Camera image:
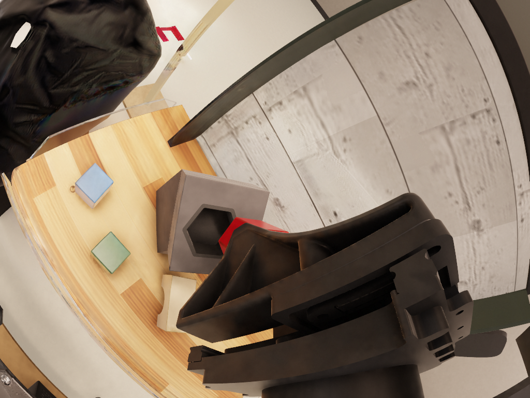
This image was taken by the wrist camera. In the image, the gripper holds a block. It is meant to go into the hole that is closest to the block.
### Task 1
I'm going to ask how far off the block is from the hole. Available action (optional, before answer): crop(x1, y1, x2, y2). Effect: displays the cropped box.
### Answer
crop(160, 150, 340, 330)
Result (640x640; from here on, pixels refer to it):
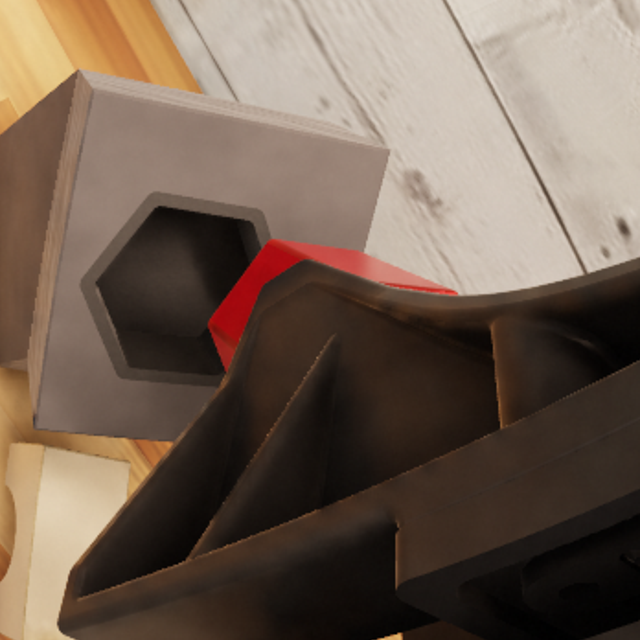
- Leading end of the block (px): (299, 327)
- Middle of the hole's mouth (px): (189, 294)
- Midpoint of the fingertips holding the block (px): (355, 326)
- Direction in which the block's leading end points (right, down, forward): [-0.47, -0.11, 0.87]
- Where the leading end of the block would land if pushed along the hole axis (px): (265, 288)
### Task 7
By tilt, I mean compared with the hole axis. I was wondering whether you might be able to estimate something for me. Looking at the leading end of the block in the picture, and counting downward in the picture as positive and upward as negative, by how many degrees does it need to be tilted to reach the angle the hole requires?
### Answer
-5.8°
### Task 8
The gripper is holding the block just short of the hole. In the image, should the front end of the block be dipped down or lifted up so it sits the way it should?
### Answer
up
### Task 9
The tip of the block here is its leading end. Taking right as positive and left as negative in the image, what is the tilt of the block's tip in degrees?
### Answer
-4.7°
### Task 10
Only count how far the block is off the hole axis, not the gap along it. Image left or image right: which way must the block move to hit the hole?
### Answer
Image left
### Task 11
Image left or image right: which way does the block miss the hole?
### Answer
Image right
